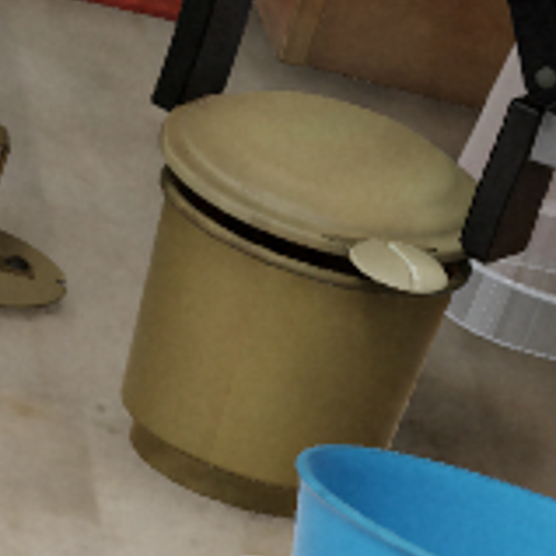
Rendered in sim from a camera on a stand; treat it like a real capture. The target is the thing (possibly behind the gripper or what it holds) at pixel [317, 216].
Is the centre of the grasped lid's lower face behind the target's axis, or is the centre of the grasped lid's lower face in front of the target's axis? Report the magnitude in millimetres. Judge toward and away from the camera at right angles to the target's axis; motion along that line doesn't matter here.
Unclear from this view: probably between 2.0 mm in front and 9.0 mm behind. I'd look again from closer, or from another side.
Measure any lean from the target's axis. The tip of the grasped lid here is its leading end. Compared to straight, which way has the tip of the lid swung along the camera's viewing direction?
Away from the camera
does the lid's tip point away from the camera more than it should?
yes
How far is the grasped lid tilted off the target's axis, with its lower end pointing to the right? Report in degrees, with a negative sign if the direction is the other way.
1
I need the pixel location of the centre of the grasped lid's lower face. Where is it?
(326, 183)
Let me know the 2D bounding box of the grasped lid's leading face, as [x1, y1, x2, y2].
[158, 103, 493, 265]
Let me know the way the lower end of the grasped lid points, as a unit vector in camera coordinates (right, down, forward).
[-0.28, 0.86, 0.44]
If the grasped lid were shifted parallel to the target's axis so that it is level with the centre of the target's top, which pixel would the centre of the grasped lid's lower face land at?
(318, 207)
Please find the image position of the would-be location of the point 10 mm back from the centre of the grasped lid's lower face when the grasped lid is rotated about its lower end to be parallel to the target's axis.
(340, 140)
